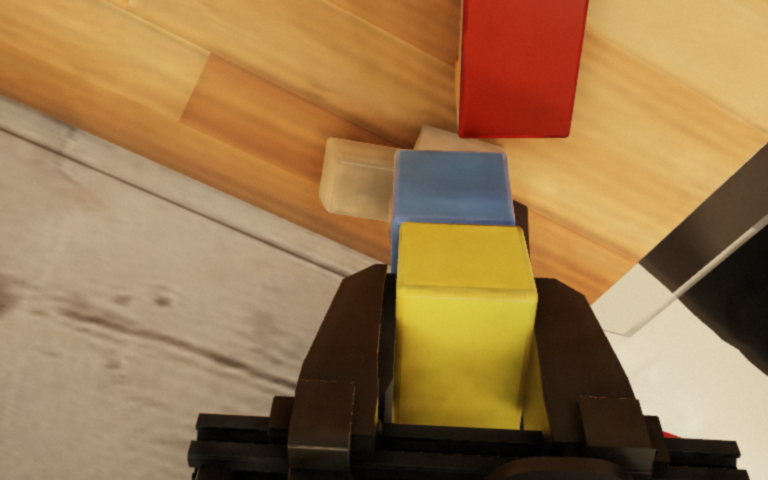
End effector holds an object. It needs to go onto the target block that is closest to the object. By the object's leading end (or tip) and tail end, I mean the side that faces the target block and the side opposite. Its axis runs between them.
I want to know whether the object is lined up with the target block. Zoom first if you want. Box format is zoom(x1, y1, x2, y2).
zoom(250, 130, 600, 480)
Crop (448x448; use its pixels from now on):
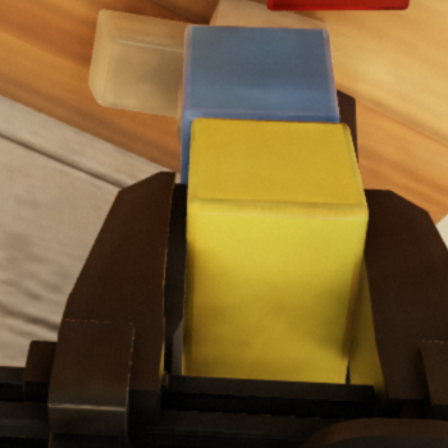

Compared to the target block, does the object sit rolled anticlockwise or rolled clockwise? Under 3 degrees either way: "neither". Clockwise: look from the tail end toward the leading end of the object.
neither

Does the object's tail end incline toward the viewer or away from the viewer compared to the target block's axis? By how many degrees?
11 degrees toward

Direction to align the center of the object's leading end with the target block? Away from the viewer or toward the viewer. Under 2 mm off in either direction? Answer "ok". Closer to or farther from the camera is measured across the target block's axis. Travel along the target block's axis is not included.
ok

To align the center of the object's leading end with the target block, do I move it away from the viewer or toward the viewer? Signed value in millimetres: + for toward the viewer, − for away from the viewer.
0

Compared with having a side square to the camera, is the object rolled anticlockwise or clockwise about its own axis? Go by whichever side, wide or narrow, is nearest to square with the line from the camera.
Clockwise

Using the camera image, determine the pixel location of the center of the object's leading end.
(259, 252)

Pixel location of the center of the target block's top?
(250, 233)

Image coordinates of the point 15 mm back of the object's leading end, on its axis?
(262, 302)

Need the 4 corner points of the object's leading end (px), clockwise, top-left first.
(191, 113), (349, 119), (318, 372), (183, 366)

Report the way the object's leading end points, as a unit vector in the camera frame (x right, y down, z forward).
[0.04, -0.51, 0.86]

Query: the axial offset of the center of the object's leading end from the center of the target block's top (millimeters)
5

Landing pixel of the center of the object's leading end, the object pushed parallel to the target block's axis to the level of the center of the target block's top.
(259, 232)

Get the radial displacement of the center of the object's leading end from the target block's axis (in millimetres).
2
